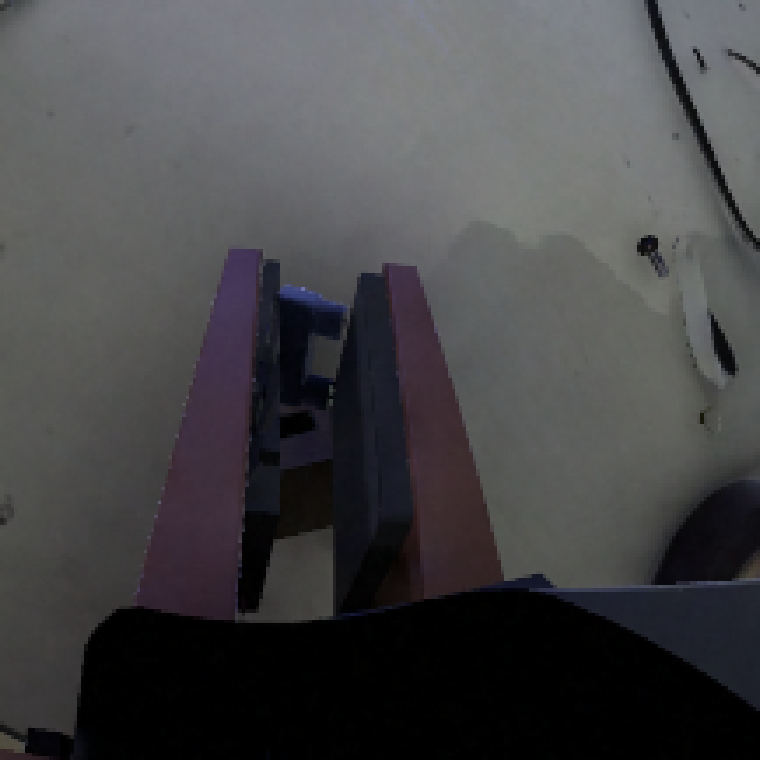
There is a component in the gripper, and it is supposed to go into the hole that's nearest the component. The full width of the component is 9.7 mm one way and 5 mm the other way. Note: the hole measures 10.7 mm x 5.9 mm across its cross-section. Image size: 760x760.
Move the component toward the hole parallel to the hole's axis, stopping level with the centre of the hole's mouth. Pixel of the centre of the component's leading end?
[302, 449]

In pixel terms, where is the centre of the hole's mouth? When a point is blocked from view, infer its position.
[282, 426]

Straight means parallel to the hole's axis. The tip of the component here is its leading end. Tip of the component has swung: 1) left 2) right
1

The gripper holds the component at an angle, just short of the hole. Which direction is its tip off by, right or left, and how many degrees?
Left, 12 degrees

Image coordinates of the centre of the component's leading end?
[297, 401]

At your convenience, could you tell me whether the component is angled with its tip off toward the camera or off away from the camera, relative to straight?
Away

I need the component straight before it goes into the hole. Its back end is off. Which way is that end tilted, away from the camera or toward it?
Toward the camera.

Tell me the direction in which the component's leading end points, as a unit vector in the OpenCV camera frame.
[-0.07, 0.78, 0.62]

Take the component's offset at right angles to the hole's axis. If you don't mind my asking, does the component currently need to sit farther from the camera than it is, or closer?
farther

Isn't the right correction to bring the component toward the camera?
No

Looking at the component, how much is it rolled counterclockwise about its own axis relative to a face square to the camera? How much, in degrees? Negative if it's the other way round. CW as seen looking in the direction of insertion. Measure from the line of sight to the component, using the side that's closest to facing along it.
-13

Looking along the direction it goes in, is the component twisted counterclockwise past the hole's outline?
No.

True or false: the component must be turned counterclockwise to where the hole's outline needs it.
True

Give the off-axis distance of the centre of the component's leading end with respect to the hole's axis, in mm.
6.9 mm
